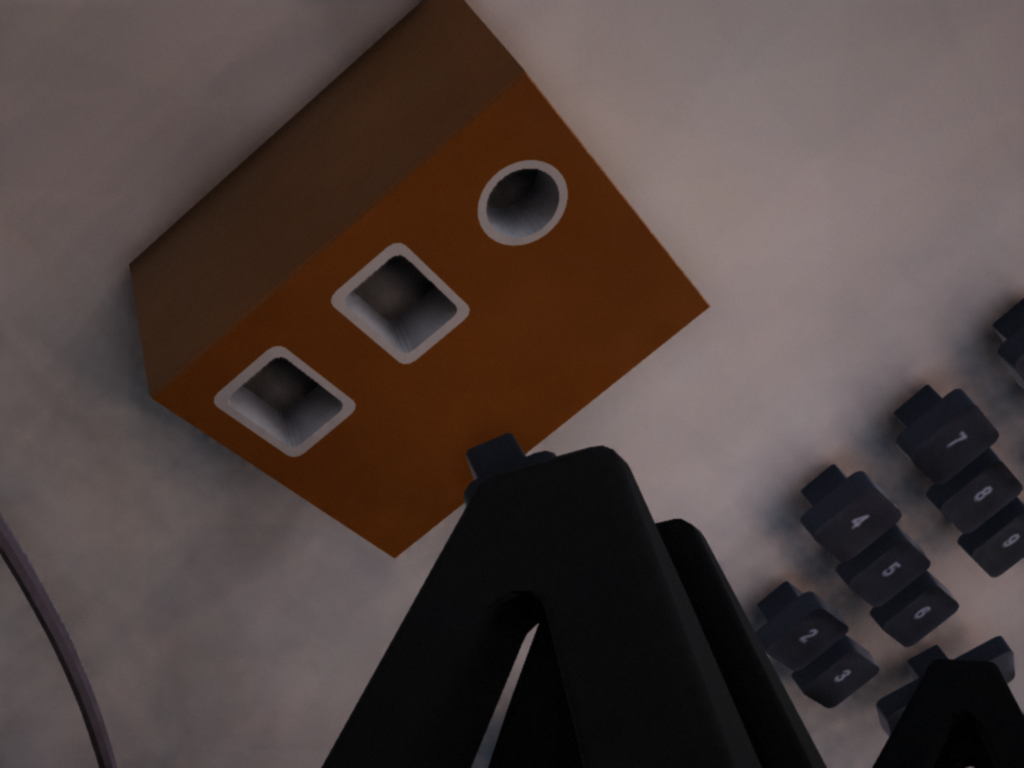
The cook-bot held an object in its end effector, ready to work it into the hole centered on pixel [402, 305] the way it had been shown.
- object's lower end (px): [496, 468]
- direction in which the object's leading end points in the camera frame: [-0.36, -0.59, 0.73]
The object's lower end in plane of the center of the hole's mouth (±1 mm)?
no
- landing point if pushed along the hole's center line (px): [442, 358]
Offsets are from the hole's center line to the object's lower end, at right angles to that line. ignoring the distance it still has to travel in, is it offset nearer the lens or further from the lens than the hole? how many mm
further from the lens, 9.6 mm
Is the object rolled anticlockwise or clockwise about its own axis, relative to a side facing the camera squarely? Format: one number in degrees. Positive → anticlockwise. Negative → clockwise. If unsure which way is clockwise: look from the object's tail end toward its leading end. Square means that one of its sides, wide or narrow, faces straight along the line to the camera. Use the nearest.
-8.1
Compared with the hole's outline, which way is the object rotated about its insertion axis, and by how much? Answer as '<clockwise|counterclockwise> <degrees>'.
clockwise 23.9
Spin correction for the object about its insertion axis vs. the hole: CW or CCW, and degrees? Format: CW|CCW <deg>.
CCW 23.9
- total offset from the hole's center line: 9.7 mm
